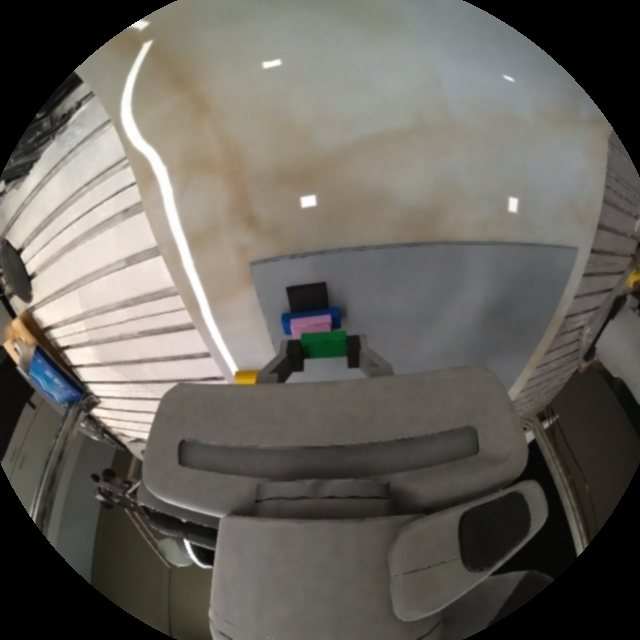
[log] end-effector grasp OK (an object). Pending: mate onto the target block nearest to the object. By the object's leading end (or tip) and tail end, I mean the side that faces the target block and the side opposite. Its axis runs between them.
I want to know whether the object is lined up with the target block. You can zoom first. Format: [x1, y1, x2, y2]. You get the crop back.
[290, 250, 400, 360]
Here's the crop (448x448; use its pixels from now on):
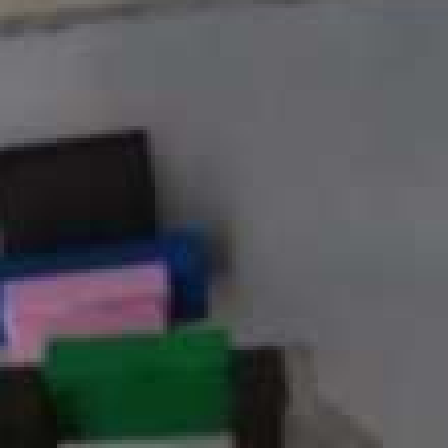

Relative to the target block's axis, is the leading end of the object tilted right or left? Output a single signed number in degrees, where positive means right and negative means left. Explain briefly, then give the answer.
Leading end at (139, 367)
10 mm back along its center line: (139, 407)
If it were straight, that would be at (143, 407)
The difference has a component of 3.8 px left
At about 5.86 px/mm, that's 3.8 / 5.86 = 0.6 mm
Its tail end leans asin(0.6 / 10) = 3° that way, so its leading end points right
So: 3

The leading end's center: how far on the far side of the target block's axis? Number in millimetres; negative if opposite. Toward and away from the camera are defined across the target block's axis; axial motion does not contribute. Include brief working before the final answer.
Leading end at (139, 367), target block at (90, 341)
Gap along the axis ≈ 14.2 mm
Pushed straight on, it lands at (133, 316)
Its miss has a component of 21.3 px closer to the camera
Scale that way ≈ 3.97 px/mm
Offset = 21.3 / 3.97 = 5.4 mm
So: -5.4

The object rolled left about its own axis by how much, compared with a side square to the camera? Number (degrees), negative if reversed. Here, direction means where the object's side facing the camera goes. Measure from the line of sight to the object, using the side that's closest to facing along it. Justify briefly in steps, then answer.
Across its leading end, its midline runs from (49, 372) to (228, 362)
Square to the camera, that would run from (49, 369) to (228, 366)
So it's rolled about 3° left
So: 3

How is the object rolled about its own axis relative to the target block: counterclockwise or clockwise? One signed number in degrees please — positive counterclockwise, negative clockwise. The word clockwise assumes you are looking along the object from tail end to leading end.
-2

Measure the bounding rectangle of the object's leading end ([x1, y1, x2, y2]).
[44, 328, 228, 404]

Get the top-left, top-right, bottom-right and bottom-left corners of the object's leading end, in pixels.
(44, 338), (228, 328), (228, 394), (55, 404)

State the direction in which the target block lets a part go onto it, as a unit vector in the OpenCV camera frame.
[-0.06, -0.62, 0.78]

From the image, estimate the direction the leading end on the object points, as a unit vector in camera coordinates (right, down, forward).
[0.00, -0.61, 0.80]
